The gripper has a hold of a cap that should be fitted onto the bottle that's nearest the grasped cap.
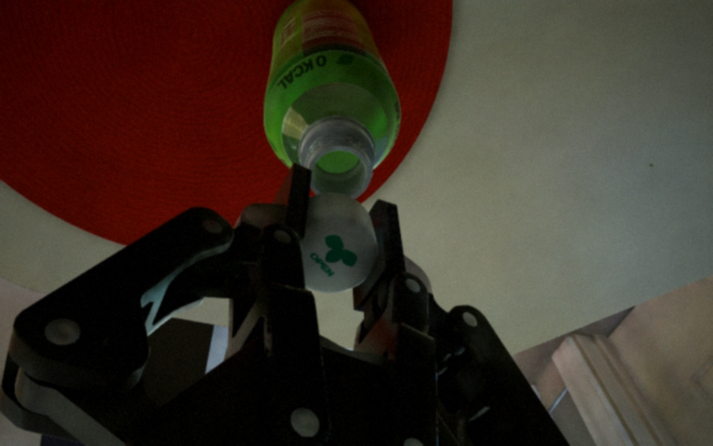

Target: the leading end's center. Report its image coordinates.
x=329, y=230
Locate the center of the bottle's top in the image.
x=339, y=175
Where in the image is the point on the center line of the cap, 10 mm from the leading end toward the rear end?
x=331, y=245
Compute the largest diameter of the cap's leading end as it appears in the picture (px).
87
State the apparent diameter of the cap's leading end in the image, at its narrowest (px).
75
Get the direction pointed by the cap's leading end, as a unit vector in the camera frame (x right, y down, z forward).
[-0.10, -0.48, 0.87]
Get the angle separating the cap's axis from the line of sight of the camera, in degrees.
30
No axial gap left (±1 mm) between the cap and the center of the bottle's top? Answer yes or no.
No
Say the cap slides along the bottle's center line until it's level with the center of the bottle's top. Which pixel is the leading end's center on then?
x=325, y=184
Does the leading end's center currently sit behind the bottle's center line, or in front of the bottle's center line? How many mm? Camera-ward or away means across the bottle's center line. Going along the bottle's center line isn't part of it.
3.6 mm behind
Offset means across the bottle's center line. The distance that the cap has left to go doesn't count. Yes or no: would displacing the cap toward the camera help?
Yes
